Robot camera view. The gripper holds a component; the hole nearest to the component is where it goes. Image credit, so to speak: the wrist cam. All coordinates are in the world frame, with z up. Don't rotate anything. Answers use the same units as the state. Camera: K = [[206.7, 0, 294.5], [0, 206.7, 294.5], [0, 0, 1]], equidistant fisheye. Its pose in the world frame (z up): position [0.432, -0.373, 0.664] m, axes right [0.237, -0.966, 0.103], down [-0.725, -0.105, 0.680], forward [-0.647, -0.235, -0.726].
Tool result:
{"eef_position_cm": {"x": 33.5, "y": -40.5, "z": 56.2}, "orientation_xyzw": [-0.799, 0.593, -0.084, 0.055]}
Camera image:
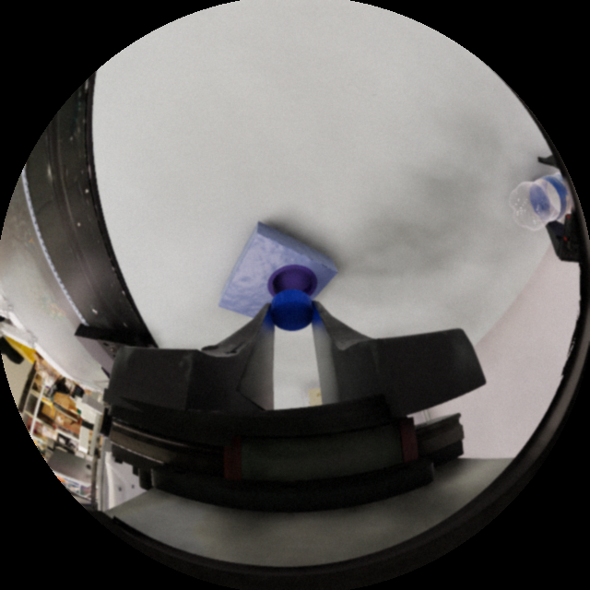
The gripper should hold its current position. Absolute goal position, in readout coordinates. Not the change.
{"x": 33.5, "y": -40.5, "z": 56.2}

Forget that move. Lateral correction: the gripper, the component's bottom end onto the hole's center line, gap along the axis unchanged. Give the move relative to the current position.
{"x": 0.1, "y": -0.3, "z": 0.0}
